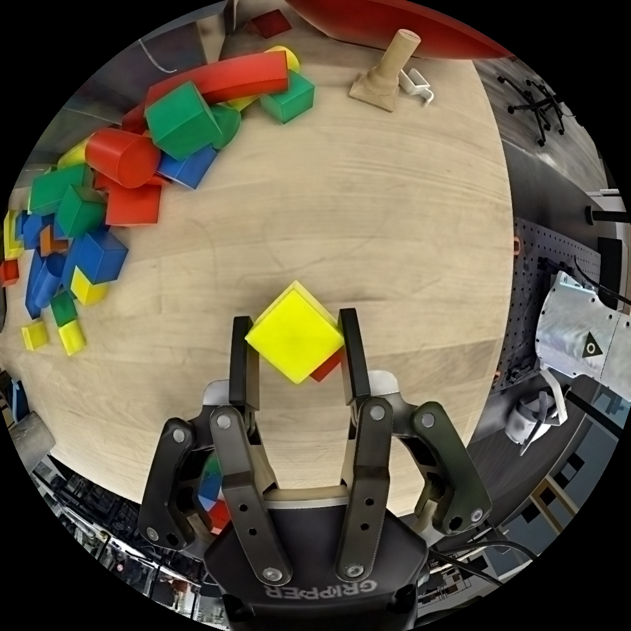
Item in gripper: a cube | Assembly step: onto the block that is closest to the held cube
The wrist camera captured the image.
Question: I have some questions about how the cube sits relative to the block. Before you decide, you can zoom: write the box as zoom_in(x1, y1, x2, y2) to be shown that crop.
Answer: zoom_in(190, 170, 440, 420)
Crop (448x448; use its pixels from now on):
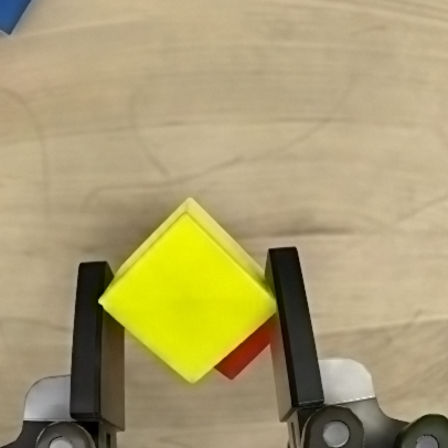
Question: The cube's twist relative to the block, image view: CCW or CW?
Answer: CW
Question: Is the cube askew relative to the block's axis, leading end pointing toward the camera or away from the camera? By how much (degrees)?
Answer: toward, 0.1°
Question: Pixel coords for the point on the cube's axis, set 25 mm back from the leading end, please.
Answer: [189, 299]
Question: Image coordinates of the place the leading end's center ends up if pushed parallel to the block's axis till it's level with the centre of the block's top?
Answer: [192, 263]
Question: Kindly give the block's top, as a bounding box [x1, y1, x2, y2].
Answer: [161, 261, 293, 382]
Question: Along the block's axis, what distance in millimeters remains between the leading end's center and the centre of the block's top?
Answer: 5 mm
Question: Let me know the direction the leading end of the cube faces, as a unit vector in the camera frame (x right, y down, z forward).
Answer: [-0.05, -0.26, 0.96]
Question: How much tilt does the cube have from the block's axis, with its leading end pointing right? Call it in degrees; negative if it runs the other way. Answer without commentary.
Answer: 0.6
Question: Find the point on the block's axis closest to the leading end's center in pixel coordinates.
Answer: [229, 333]
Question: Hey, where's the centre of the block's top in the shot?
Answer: [227, 326]
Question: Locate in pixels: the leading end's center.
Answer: [192, 268]
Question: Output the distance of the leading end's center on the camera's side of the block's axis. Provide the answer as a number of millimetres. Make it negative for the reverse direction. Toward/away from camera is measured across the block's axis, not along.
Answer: 21
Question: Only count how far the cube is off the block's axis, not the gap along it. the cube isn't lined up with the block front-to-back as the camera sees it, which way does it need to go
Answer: back, away from the camera
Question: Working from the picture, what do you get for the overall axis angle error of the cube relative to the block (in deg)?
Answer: 0.6°
